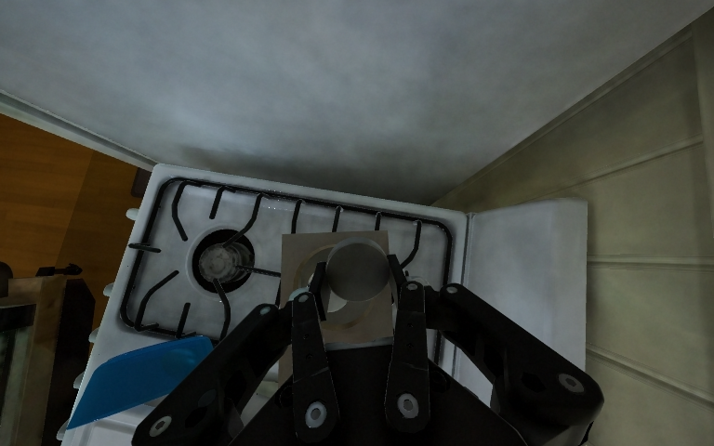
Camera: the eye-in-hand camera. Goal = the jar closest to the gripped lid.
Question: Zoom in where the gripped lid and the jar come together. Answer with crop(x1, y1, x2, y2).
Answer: crop(260, 170, 440, 350)
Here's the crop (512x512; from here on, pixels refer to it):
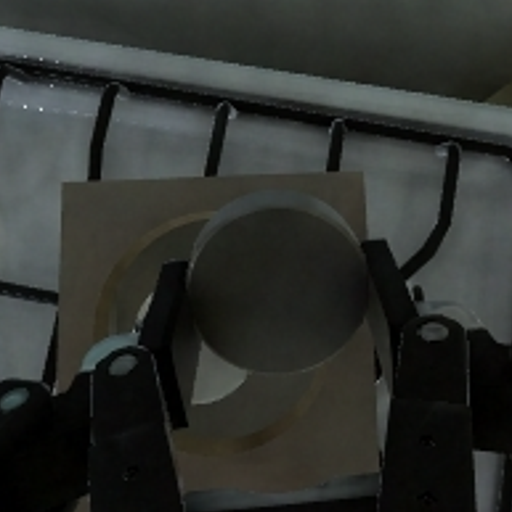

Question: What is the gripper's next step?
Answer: Tilt the gripped lid's tail end 3 degrees to the left and 20 degrees toward the top of the picture, pivoting on its leading end. Shift the gripped lid 26 mm to the left and 22 mm toward the bottom of the picture. Then slide it straight on.

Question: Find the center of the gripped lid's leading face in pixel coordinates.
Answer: (276, 271)

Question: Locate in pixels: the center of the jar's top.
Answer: (195, 338)

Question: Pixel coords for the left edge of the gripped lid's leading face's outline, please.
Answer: (190, 272)

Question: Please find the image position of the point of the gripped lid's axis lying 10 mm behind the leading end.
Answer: (277, 287)

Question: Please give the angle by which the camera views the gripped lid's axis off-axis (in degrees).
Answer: 23 degrees

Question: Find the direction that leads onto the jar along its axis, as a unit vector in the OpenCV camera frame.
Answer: [0.02, 0.15, 0.99]

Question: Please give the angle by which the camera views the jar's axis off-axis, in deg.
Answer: 13 degrees

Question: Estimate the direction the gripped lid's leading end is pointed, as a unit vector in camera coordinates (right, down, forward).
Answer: [-0.03, -0.20, 0.98]

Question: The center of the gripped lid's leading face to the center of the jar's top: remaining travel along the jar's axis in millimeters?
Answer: Unclear when looking along the axis: probably 16 to 36 mm. A side view would help.

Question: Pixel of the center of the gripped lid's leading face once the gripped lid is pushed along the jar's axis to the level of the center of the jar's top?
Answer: (278, 265)
